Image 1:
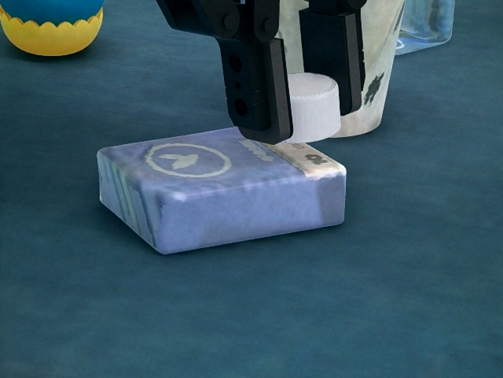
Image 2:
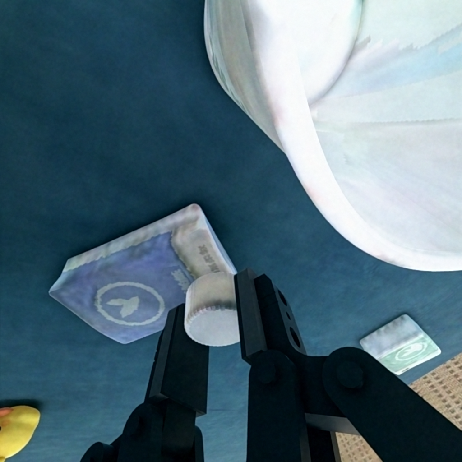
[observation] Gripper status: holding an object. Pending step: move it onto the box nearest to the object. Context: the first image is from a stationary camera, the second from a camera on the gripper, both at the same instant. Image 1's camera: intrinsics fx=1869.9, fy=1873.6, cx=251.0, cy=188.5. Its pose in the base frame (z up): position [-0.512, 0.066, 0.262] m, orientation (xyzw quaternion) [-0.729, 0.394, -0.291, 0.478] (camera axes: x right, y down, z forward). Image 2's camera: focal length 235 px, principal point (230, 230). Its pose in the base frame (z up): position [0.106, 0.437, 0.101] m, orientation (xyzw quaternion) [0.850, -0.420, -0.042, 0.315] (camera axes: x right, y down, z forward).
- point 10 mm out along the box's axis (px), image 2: (154, 315)
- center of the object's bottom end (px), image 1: (299, 128)

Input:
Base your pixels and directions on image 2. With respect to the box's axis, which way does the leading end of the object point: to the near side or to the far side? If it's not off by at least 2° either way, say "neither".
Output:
neither
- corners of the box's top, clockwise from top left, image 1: (94, 147), (273, 119), (347, 165), (160, 197)

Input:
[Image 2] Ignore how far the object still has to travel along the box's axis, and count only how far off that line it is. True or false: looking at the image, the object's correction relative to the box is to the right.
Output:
False
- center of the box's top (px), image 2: (156, 297)
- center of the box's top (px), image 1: (220, 156)
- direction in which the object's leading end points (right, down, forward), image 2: [-0.09, -0.57, 0.81]

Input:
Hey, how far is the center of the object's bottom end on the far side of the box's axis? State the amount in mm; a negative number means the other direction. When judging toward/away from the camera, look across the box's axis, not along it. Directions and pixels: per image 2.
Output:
-7

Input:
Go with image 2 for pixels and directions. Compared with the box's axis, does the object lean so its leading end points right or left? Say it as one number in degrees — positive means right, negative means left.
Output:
6

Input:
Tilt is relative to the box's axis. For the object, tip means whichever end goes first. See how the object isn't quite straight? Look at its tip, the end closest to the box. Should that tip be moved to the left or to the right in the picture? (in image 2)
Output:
Left
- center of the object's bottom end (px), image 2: (219, 294)
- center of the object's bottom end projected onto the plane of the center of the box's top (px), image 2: (216, 281)
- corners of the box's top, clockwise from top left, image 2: (43, 296), (205, 227), (244, 297), (120, 348)
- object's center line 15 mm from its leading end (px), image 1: (297, 89)
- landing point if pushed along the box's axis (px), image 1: (298, 150)
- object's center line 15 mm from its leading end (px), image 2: (220, 323)
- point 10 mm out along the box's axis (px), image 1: (221, 130)
